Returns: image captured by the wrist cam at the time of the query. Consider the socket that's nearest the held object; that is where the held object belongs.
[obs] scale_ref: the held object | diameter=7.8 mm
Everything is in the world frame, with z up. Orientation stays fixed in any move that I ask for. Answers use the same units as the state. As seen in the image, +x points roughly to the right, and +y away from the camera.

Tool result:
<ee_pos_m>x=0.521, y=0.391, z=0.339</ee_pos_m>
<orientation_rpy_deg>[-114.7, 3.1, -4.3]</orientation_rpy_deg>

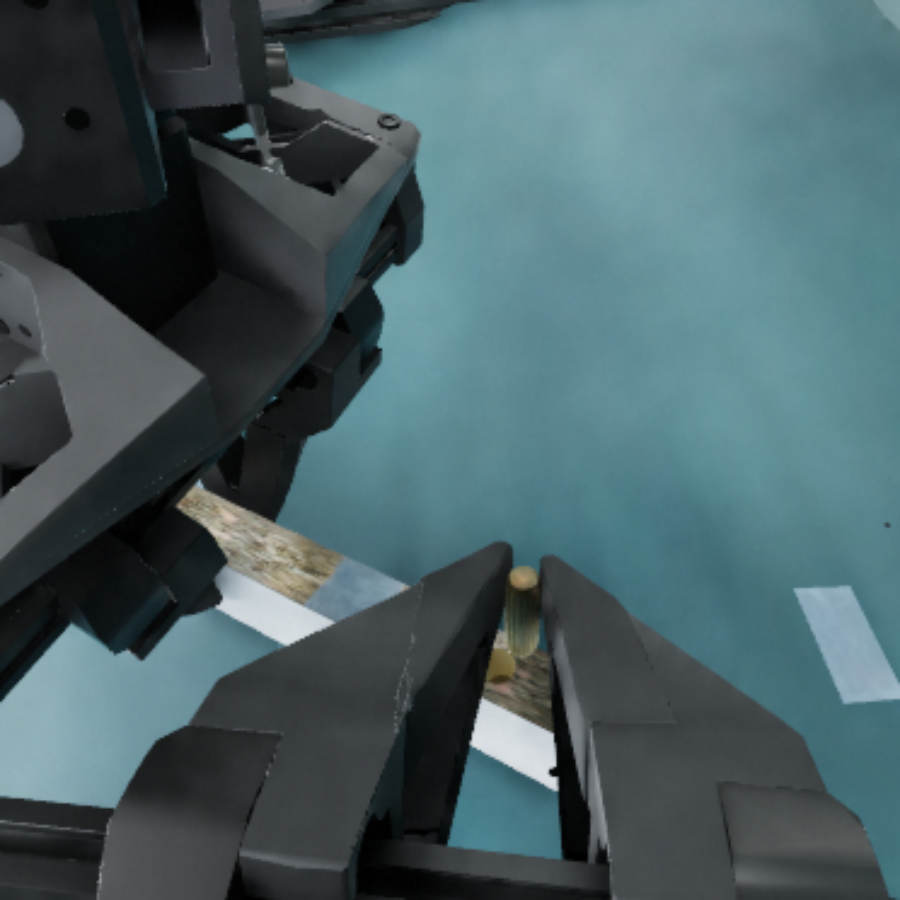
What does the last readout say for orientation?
[-114.7, 3.1, -4.3]

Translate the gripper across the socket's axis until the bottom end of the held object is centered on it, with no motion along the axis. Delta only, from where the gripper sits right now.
x=-0.005, y=-0.003, z=0.000
